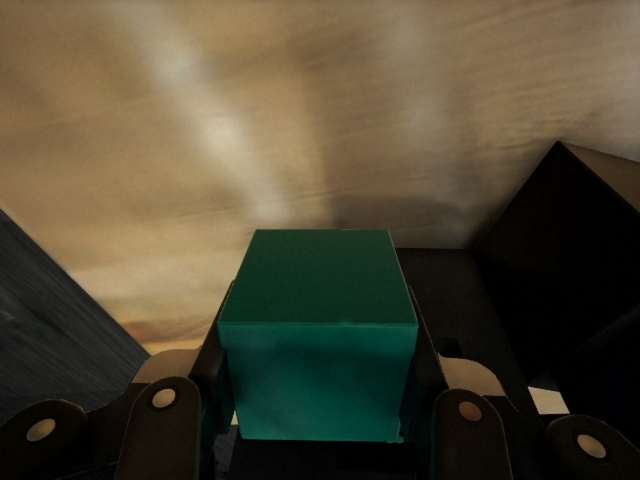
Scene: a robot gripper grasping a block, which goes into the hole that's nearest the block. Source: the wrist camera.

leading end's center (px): [323, 377]
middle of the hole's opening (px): [406, 394]
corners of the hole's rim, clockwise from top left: [337, 333], [458, 337], [501, 477], [336, 469]
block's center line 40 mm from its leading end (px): [321, 283]
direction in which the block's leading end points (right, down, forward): [0.02, 0.87, 0.49]
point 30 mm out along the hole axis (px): [422, 347]
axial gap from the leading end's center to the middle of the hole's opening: 5.2 mm
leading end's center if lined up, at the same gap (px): [408, 387]
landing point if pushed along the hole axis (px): [323, 384]
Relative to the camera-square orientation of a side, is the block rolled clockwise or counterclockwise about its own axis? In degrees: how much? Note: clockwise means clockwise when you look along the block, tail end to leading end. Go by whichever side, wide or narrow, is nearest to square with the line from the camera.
clockwise, 2°
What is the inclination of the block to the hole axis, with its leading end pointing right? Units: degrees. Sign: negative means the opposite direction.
3
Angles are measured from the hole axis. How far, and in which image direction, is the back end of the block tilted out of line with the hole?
3° to the left
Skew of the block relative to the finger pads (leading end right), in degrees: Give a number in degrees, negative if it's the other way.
2
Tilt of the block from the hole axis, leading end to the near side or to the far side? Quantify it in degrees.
near side, 11°
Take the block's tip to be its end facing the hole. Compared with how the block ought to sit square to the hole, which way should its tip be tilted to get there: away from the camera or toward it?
Away from the camera
